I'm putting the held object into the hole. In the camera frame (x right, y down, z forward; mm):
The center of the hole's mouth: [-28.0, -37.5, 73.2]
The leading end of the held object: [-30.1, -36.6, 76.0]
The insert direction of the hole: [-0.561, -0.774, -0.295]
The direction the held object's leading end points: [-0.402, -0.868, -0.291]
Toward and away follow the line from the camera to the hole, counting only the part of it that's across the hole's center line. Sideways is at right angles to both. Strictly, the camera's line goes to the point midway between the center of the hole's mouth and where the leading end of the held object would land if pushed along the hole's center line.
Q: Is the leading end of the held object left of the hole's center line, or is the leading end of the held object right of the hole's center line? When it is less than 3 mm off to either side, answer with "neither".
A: neither

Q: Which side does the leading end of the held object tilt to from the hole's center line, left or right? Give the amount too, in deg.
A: Right, 10.6°

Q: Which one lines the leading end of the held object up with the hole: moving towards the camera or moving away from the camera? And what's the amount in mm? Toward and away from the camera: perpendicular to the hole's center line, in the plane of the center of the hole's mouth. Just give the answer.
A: Towards, 3 mm
